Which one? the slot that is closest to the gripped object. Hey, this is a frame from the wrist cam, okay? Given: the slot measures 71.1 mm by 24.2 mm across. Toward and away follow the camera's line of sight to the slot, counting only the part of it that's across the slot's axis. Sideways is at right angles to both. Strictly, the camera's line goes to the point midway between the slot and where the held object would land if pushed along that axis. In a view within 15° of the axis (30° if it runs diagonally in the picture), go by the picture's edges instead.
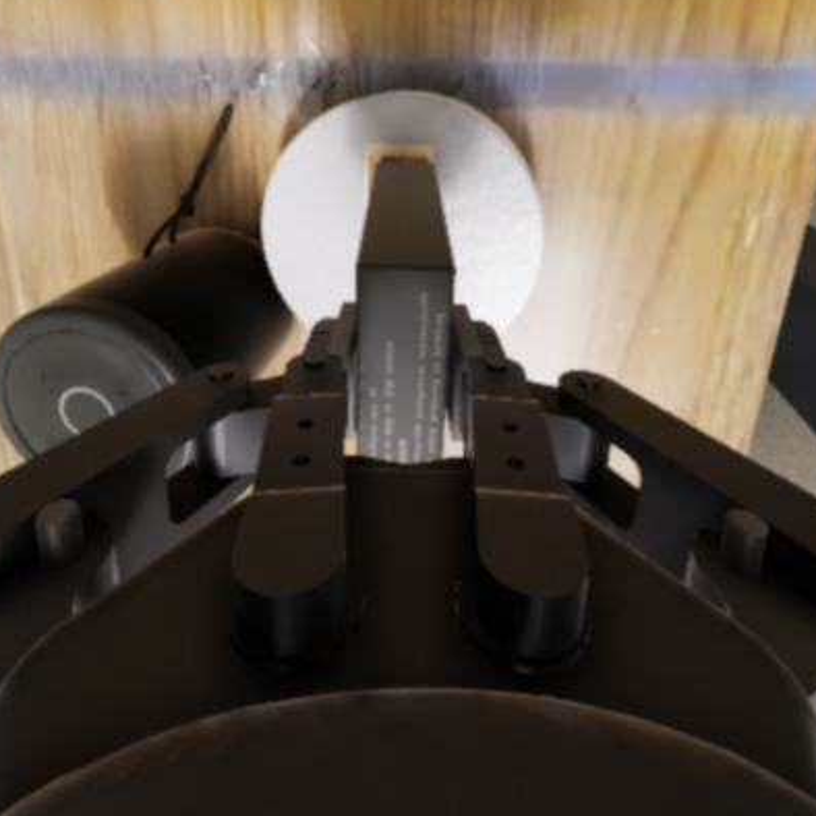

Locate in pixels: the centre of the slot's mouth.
[397, 242]

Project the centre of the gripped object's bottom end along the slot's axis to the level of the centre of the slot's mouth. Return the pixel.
[405, 242]

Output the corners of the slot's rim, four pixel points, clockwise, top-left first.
[368, 155], [428, 157], [424, 322], [369, 317]

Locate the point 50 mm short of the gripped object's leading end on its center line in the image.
[402, 308]

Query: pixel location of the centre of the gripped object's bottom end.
[402, 246]

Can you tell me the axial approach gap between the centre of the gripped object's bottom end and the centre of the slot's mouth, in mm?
5.3 mm

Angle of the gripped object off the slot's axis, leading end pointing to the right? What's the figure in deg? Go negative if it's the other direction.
-11

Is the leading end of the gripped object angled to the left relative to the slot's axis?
Yes

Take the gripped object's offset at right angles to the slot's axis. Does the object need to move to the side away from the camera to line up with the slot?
Yes

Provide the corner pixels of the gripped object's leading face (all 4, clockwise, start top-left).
[375, 161], [434, 163], [426, 321], [374, 319]
